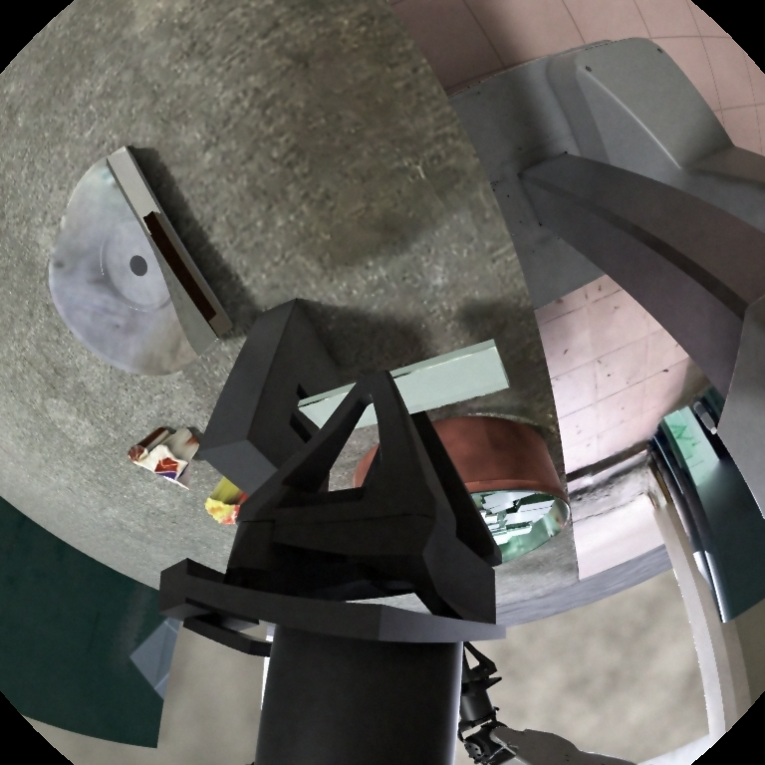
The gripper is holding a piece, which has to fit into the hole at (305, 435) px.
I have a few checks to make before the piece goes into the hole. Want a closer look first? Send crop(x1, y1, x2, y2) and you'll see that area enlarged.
crop(270, 280, 500, 510)
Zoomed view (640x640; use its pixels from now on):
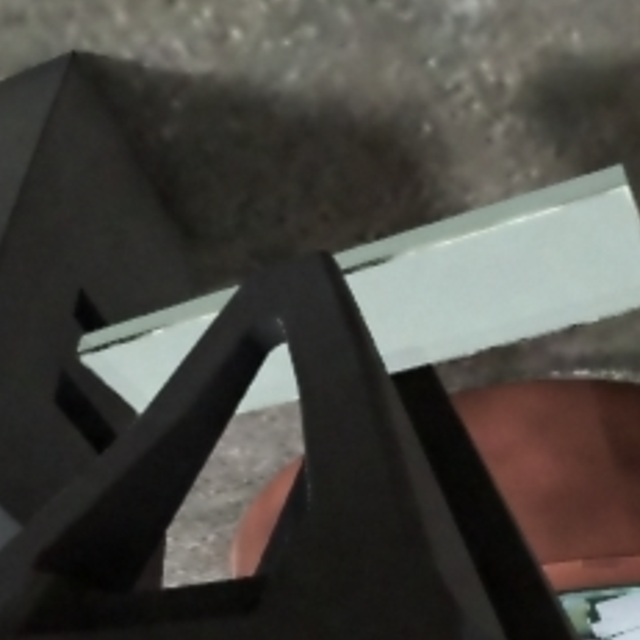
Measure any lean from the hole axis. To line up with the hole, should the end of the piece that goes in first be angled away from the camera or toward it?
toward
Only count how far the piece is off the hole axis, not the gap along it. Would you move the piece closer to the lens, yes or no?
Yes
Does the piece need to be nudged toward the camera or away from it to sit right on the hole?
Toward it
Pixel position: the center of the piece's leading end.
(120, 386)
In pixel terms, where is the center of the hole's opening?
(98, 432)
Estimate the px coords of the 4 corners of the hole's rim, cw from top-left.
(61, 365), (137, 459), (132, 494), (53, 401)
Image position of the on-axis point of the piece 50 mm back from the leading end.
(364, 317)
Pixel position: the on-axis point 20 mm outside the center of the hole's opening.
(195, 408)
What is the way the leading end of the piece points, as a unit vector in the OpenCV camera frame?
[-0.87, 0.27, 0.41]
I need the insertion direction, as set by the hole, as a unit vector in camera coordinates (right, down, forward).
[-0.94, 0.27, 0.22]
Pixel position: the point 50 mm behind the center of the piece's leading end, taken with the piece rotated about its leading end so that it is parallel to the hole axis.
(381, 315)
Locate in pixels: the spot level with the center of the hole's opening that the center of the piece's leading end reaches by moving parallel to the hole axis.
(94, 393)
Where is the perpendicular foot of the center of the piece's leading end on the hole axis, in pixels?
(124, 426)
